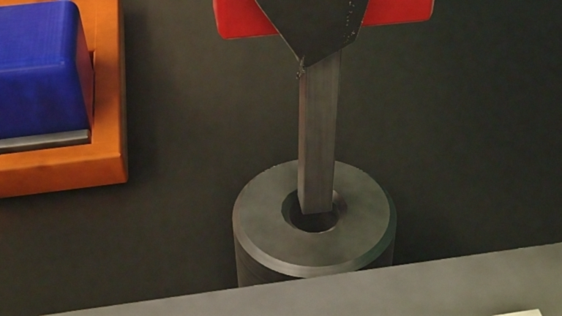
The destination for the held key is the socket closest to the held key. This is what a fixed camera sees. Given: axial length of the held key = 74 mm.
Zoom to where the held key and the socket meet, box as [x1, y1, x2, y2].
[230, 60, 410, 240]
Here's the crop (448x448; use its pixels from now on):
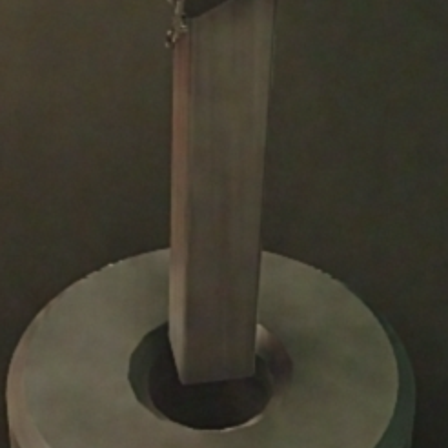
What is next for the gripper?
It's lined up and straight, so slide it straight in.
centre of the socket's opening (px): [210, 370]
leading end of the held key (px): [210, 357]
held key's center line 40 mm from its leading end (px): [223, 59]
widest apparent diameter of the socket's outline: 153 px
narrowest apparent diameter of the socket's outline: 110 px
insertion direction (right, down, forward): [0.02, 0.74, 0.67]
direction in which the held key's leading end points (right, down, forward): [0.00, 0.73, 0.68]
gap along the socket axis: 0.0012 m
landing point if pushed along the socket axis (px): [210, 365]
